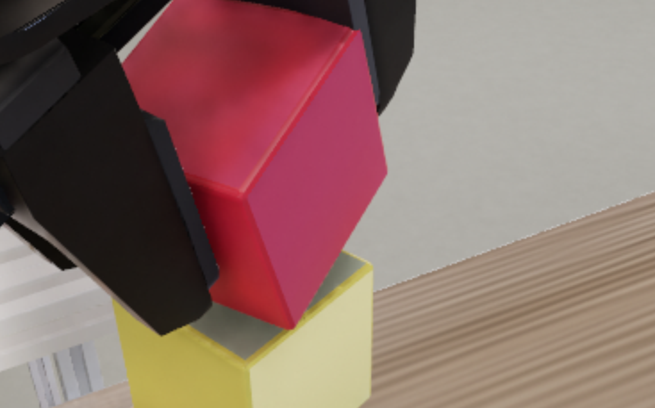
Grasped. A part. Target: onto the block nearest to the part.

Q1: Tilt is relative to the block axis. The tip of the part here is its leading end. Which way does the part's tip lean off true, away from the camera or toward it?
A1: Away
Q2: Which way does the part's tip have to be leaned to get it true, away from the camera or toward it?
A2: Toward
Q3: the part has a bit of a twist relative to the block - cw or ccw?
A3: ccw
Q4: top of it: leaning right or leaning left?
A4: left
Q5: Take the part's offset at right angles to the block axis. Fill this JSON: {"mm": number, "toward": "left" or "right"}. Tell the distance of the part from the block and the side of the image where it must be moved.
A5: {"mm": 3.8, "toward": "left"}
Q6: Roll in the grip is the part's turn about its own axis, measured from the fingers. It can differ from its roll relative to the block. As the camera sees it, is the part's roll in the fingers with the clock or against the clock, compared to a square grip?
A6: against the clock
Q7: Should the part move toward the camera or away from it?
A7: toward
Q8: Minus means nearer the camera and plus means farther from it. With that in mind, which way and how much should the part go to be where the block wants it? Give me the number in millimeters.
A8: -2.6 mm
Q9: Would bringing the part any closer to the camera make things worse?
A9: No
